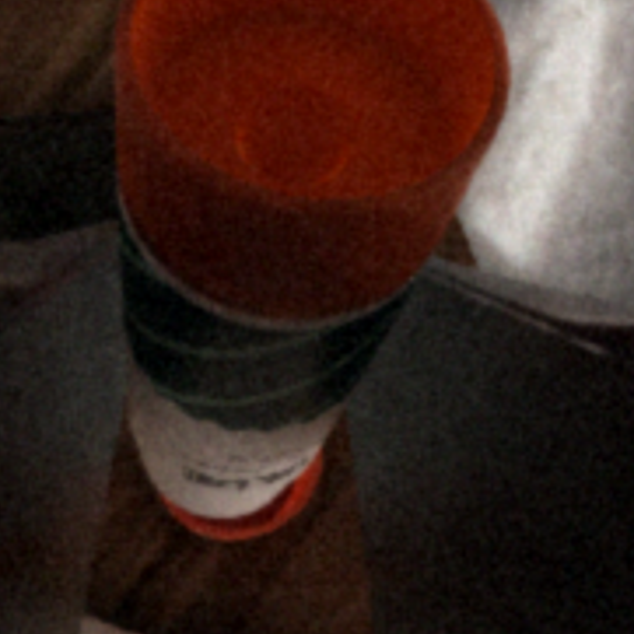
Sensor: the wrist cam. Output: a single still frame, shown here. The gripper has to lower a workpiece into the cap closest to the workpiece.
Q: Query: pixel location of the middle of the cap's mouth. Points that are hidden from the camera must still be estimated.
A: (236,451)
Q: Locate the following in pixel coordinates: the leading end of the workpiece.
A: (219,442)
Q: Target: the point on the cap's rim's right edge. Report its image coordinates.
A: (315,452)
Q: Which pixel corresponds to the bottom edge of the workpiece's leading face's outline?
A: (219,517)
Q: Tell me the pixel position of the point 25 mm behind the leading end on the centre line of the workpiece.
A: (231,391)
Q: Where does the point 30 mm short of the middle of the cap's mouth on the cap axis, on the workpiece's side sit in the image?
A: (248,424)
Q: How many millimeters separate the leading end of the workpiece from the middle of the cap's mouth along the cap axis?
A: Can't tell exactly when looking along the axis: roughly 1 to 17 mm. A side view would settle it.
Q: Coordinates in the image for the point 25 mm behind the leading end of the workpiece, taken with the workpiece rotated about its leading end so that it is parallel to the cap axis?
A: (226,418)
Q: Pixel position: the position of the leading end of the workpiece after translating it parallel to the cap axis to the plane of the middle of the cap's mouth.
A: (218,445)
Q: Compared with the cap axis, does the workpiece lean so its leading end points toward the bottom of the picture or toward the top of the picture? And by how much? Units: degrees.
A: 8.2° down
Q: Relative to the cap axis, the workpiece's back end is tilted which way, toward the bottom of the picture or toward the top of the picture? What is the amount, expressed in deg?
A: 8.2° up
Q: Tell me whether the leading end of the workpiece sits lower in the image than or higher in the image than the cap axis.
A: Higher
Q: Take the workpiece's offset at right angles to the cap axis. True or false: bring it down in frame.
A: True
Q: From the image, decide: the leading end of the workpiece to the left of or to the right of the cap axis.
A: Left
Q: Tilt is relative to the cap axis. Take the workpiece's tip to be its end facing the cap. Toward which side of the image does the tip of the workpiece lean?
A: Left
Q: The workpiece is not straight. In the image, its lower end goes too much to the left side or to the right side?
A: left
